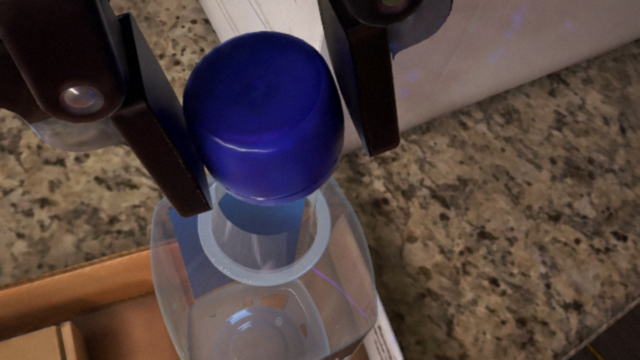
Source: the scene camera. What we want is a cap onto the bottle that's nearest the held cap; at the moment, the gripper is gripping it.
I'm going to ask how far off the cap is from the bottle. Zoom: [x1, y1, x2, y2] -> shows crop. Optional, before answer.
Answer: [160, 60, 420, 320]
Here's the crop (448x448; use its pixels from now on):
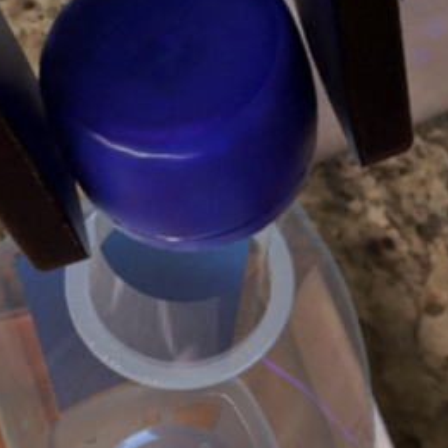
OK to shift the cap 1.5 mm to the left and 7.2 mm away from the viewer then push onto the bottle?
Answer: No. That move goes the wrong way. Swing the cap's upper end 12.4° to the right, pivoting on its leading end. Shift the cap 1.5 mm to the left and 7.2 mm toward the viewer. Then guide it straight on.
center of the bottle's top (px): (184, 220)
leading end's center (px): (200, 147)
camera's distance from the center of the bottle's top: 13.9 cm
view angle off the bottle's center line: 26.4°
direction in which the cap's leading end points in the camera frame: [0.12, 0.46, 0.88]
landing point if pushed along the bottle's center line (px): (198, 173)
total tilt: 12.4°
